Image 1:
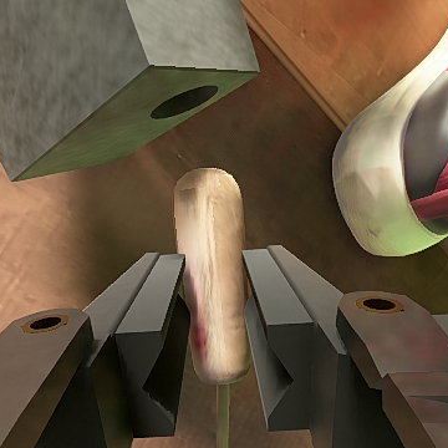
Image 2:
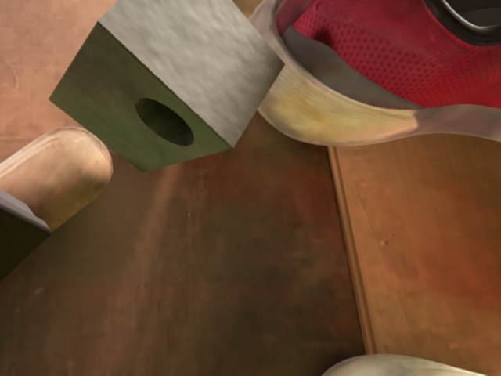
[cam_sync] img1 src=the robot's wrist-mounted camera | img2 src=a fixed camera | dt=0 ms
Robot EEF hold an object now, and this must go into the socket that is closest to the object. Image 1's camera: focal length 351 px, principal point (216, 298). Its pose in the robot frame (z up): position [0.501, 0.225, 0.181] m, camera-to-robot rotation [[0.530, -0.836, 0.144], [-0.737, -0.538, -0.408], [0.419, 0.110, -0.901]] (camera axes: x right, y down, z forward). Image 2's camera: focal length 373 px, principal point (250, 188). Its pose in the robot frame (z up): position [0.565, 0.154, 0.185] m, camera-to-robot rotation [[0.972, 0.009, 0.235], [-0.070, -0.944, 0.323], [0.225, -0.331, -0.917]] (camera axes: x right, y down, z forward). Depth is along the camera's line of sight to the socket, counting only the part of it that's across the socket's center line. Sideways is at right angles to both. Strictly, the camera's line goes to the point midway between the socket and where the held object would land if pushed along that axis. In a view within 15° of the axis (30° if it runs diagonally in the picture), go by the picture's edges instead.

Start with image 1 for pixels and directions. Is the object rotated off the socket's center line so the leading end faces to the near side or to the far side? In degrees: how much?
5 degrees to the far side

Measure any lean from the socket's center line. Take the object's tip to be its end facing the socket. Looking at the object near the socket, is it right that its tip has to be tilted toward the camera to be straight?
Yes
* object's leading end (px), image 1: (203, 169)
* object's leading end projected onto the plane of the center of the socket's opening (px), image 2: (143, 91)
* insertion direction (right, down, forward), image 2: [0.45, -0.80, 0.40]
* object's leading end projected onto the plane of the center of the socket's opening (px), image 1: (175, 92)
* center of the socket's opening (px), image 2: (164, 123)
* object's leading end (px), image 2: (100, 143)
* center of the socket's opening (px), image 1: (184, 103)
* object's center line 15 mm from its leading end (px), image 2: (57, 176)
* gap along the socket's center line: 22.6 mm

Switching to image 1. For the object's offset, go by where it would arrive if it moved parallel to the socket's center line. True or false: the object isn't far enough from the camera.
True
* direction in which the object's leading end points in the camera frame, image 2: [0.68, -0.65, 0.35]
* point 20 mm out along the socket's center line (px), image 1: (206, 163)

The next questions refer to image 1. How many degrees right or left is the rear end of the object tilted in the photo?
15° left.
